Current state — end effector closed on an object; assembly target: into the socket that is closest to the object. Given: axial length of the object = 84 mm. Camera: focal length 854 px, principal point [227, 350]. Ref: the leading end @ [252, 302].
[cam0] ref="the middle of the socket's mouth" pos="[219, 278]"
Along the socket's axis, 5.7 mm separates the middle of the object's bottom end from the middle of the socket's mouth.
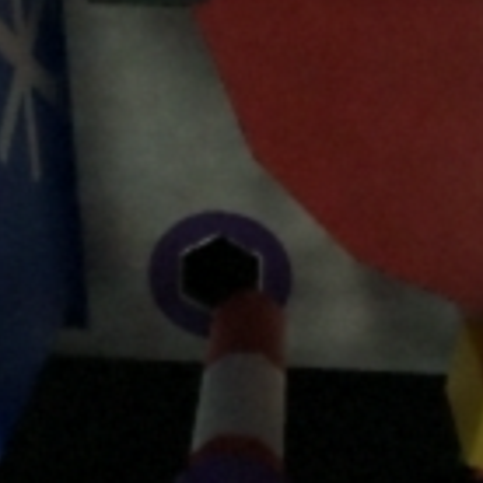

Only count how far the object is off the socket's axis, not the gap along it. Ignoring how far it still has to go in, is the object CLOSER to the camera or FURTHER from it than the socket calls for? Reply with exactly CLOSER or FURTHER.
FURTHER

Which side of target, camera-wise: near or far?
Far.

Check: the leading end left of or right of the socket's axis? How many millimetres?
Right, 7.9 mm

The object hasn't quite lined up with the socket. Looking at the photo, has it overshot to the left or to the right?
It has overshot to the right.
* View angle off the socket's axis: 27°
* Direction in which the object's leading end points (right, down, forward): [0.07, -0.55, 0.83]
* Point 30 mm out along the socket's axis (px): [208, 348]
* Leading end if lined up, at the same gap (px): [217, 290]
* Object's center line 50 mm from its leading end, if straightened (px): [239, 440]
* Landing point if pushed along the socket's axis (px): [253, 290]
